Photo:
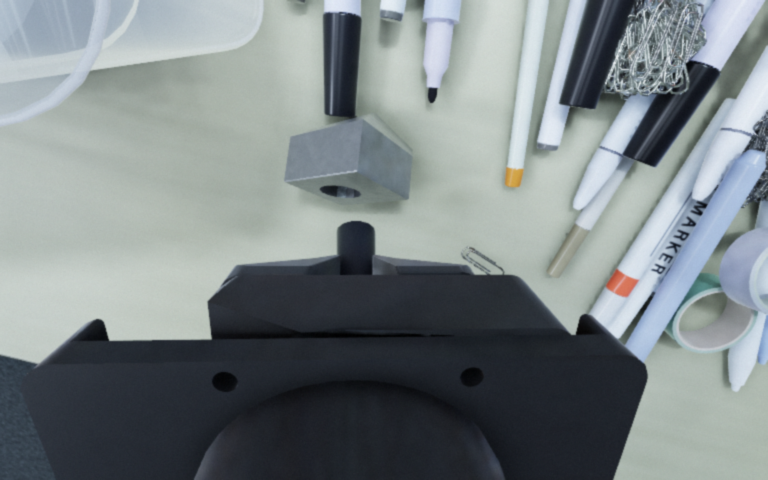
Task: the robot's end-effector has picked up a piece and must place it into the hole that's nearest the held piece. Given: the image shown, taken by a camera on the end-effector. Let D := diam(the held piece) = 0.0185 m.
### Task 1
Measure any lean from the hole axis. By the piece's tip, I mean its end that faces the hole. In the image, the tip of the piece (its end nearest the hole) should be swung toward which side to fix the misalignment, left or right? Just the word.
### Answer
right

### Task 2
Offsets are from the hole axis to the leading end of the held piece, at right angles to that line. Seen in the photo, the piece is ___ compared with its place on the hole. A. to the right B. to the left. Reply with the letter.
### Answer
A

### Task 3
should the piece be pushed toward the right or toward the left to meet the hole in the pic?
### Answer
toward the left

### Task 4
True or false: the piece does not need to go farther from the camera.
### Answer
True

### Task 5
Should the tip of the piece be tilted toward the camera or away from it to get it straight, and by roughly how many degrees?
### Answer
Toward the camera, 24°
